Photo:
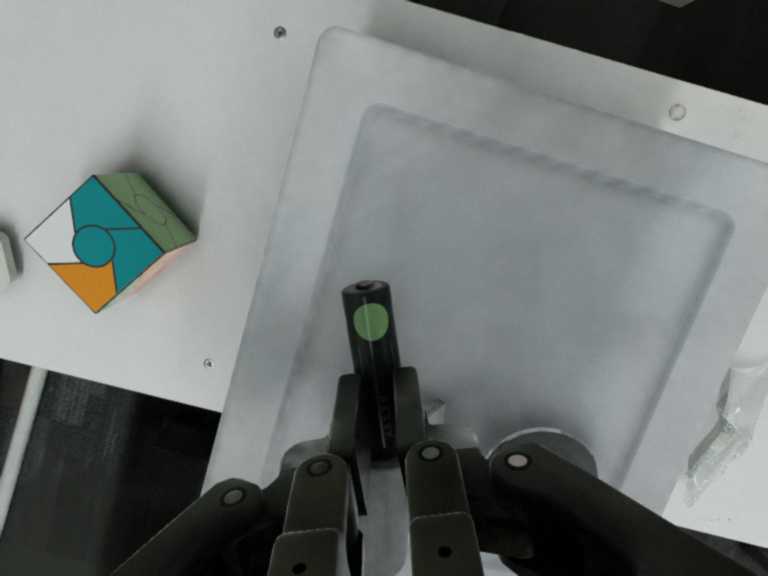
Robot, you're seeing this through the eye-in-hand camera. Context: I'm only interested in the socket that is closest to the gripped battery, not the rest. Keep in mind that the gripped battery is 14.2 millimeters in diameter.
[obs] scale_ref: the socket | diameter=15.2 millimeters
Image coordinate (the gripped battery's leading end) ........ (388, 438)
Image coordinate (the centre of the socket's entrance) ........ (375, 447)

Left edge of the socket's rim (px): (351, 445)
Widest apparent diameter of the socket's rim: 49 px
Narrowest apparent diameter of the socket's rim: 24 px
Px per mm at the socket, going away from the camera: 1.6
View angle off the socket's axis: 62°
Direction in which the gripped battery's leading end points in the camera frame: [0.14, 0.95, 0.27]
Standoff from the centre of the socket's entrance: 3.3 mm
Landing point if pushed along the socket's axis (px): (387, 448)
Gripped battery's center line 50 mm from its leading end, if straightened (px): (403, 281)
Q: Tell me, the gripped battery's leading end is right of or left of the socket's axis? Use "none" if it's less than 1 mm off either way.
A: Right
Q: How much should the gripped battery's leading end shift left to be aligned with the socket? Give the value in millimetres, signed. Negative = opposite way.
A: 3.6
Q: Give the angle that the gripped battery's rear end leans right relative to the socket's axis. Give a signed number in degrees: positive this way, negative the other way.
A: -13
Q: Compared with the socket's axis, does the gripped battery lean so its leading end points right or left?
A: Right
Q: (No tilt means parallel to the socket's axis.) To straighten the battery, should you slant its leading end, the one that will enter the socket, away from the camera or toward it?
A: toward
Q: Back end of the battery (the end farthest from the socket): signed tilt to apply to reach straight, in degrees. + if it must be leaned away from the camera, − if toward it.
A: 4°
